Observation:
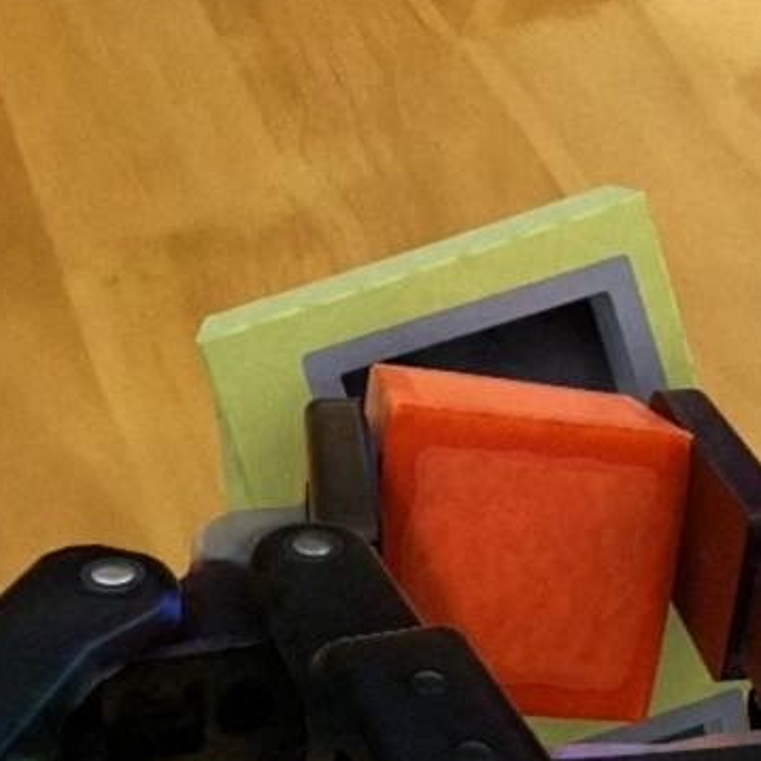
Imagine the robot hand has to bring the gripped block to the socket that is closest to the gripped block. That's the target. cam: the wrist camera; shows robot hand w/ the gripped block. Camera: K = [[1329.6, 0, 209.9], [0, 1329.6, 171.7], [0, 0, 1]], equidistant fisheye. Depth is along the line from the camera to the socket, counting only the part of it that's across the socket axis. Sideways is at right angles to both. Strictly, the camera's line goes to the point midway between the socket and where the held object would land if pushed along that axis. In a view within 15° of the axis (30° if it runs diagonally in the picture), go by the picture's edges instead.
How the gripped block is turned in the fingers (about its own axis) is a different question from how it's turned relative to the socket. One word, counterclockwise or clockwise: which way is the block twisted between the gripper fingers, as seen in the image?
clockwise
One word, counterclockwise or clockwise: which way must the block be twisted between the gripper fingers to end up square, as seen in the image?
counterclockwise
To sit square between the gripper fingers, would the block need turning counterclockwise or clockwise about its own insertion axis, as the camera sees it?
Counterclockwise
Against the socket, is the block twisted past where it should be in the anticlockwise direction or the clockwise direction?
clockwise
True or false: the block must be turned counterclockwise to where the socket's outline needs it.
True
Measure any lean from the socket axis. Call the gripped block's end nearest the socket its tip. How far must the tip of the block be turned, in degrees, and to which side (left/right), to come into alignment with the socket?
2.7 degrees, right
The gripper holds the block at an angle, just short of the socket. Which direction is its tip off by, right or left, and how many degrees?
Left, 2.7 degrees
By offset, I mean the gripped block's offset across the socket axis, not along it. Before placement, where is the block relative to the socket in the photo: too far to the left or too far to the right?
It's too far to the left.
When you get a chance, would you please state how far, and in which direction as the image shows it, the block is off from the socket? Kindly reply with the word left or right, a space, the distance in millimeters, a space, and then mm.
left 7 mm
